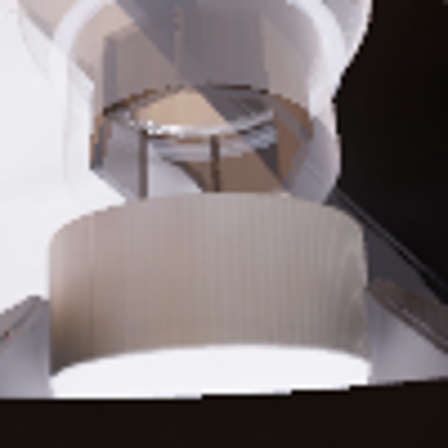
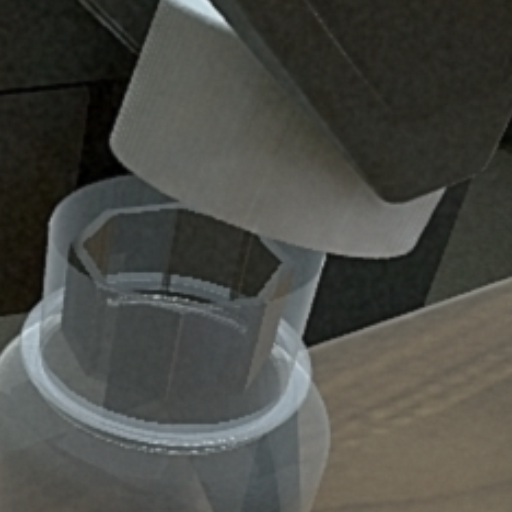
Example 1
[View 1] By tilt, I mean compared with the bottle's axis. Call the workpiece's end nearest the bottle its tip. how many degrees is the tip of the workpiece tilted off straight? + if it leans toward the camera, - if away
+16°
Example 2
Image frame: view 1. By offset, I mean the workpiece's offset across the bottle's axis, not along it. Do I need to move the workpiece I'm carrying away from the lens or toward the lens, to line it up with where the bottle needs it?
I need to move it toward the lens.
